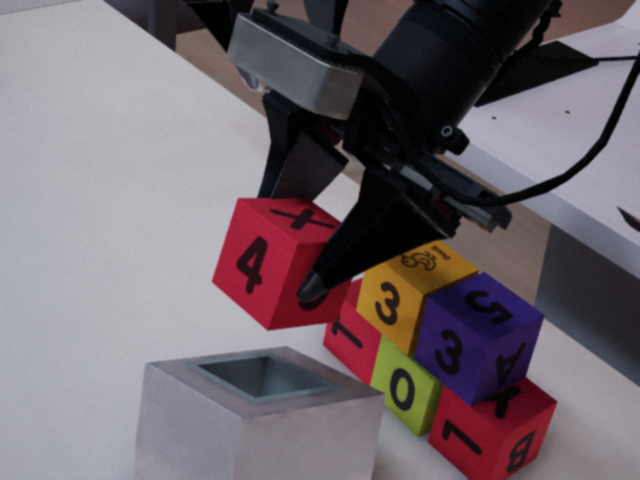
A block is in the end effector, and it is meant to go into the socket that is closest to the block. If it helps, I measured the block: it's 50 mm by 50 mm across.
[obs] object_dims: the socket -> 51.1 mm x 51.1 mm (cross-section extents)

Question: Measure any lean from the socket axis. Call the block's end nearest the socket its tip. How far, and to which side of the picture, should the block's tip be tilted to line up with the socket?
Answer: 10° to the right

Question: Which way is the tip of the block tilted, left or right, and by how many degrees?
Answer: Left, 10 degrees

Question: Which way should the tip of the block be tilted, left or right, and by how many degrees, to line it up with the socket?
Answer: Right, 10 degrees

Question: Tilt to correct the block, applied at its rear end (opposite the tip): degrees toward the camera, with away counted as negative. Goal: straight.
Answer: -11°
